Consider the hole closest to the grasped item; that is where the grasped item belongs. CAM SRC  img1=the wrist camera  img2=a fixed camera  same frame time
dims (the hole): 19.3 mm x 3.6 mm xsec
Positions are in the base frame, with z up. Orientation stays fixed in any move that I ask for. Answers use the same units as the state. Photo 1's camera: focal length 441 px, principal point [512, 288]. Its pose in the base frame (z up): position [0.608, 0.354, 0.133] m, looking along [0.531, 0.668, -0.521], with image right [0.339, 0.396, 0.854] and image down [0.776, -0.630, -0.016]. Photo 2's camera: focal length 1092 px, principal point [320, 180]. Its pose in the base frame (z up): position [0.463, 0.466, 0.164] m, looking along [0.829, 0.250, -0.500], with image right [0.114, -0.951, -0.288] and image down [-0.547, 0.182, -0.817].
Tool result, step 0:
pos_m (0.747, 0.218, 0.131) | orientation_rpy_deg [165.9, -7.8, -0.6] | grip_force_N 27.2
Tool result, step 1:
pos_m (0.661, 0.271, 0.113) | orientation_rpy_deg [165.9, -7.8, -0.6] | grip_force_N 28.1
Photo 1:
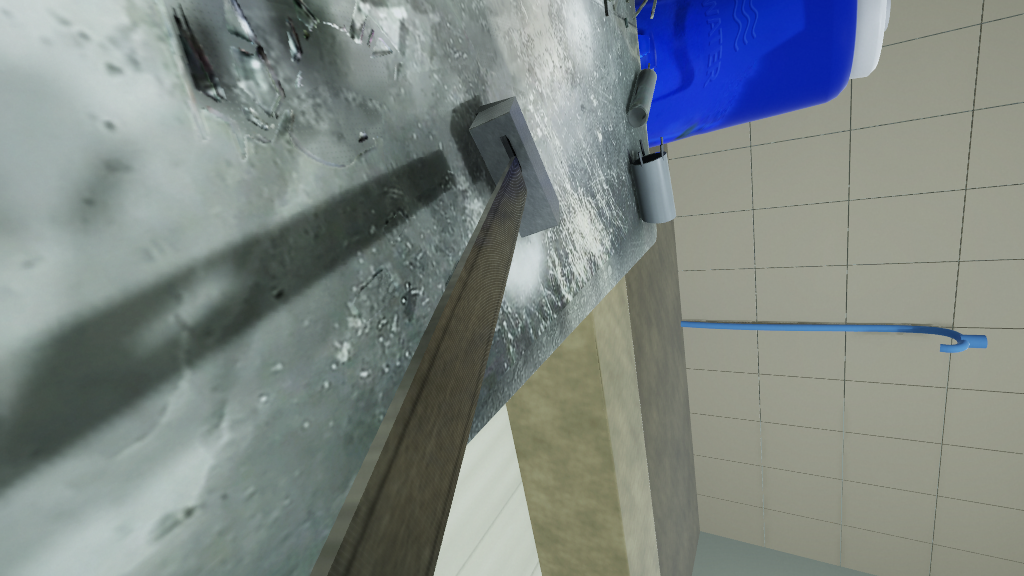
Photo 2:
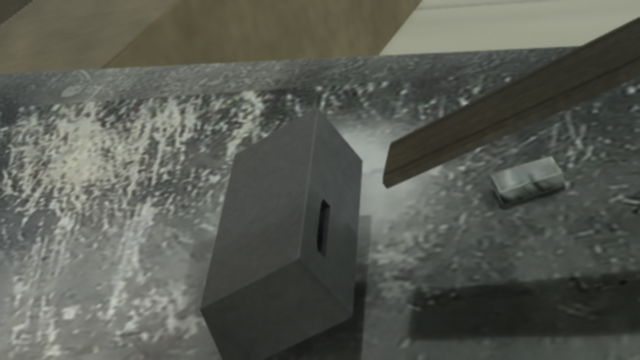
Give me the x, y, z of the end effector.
(0.661, 0.271, 0.113)

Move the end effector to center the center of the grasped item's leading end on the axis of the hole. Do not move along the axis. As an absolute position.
(0.658, 0.269, 0.108)

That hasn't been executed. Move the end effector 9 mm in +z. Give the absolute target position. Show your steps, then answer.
Now at (0.661, 0.271, 0.113)
Move by (0.000, 0.000, 0.009)
x: 0.661 + 0.000 = 0.661
y: 0.271 + 0.000 = 0.271
z: 0.113 + 0.009 = 0.122
Final answer: (0.661, 0.271, 0.122)
